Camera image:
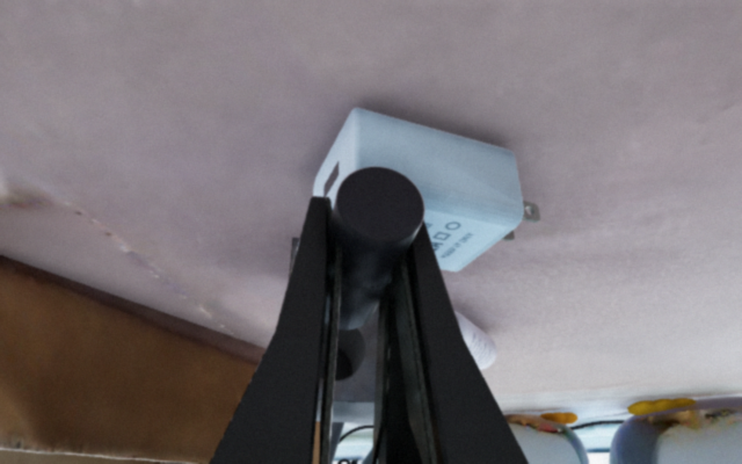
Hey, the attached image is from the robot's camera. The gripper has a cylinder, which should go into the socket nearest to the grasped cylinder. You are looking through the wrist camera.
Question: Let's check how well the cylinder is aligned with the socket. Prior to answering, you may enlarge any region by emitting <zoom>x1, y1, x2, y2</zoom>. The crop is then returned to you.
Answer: <zoom>180, 170, 460, 450</zoom>
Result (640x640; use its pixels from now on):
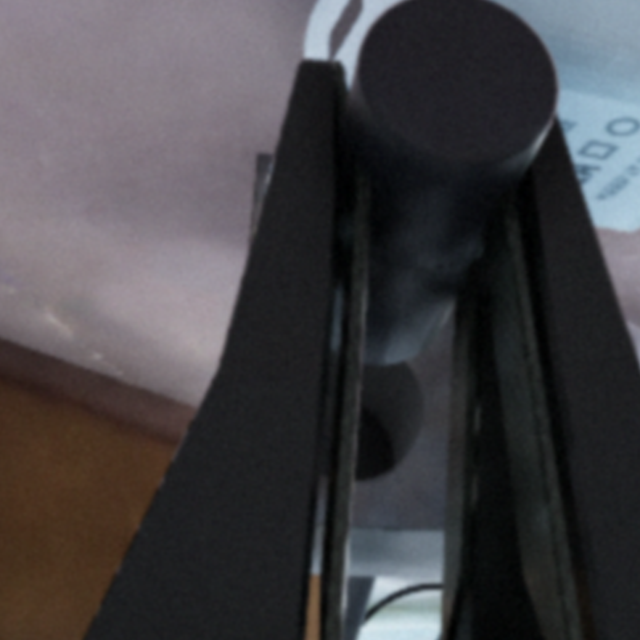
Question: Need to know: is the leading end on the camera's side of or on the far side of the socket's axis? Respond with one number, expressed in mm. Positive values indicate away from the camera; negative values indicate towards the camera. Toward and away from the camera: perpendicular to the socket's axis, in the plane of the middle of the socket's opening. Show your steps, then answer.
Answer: Leading end at (375, 297), socket at (351, 406)
Gap along the axis ≈ 34.7 mm
Pushed straight in, it lands at (344, 384)
Its miss has a component of 18.4 px away from the camera
Scale that way ≈ 6.68 px/mm
Offset = 18.4 / 6.68 = 2.8 mm
Answer: 2.8
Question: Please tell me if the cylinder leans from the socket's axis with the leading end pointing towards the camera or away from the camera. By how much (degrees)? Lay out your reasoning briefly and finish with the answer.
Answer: If it were straight, the cylinder would be seen about 23° from end-on
It's seen about 23° from end-on
Its back end leans 23 - 23 = 0°
Answer: 0°
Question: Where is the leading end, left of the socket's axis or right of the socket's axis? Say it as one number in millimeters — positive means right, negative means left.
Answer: -2.1
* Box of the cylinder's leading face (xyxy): [303, 231, 446, 366]
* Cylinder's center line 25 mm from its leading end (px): (409, 206)
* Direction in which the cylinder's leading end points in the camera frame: [-0.19, 0.49, 0.85]
